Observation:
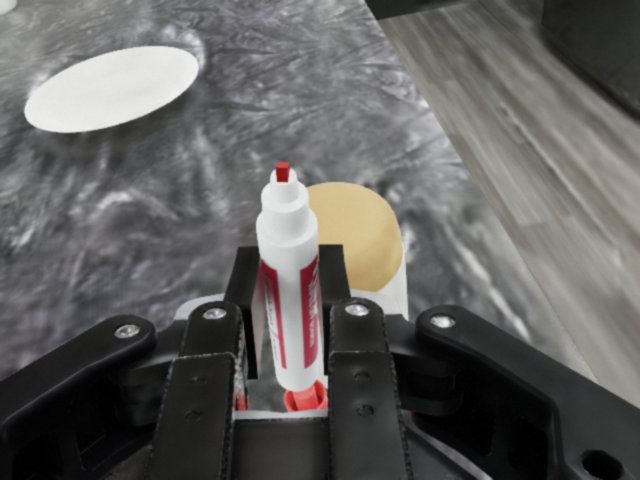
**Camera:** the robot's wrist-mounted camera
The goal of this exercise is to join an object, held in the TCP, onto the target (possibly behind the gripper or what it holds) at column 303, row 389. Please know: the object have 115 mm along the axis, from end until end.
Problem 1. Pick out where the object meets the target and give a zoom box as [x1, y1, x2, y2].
[240, 310, 380, 450]
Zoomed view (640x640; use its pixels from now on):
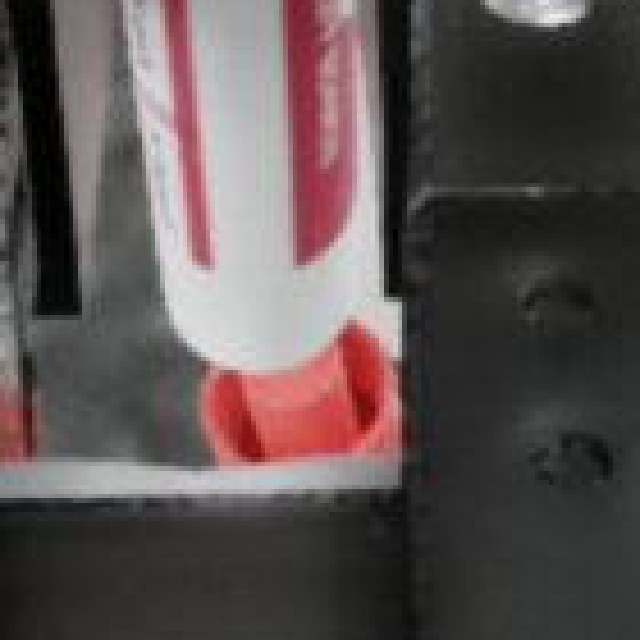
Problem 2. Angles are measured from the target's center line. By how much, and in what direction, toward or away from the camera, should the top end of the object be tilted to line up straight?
11° away from the camera
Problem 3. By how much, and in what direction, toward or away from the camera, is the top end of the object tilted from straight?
11° toward the camera
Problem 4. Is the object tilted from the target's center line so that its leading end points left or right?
Left
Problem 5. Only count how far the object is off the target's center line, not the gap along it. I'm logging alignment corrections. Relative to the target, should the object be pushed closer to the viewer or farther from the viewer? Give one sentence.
It should be pushed farther from the viewer.
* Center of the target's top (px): [289, 363]
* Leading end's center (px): [260, 285]
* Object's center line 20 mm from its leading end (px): [253, 177]
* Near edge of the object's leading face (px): [284, 373]
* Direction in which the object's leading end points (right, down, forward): [0.00, 0.63, 0.78]
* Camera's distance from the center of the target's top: 24.9 cm
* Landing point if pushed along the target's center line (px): [291, 391]
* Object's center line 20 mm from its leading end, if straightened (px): [220, 145]
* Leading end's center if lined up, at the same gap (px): [259, 256]
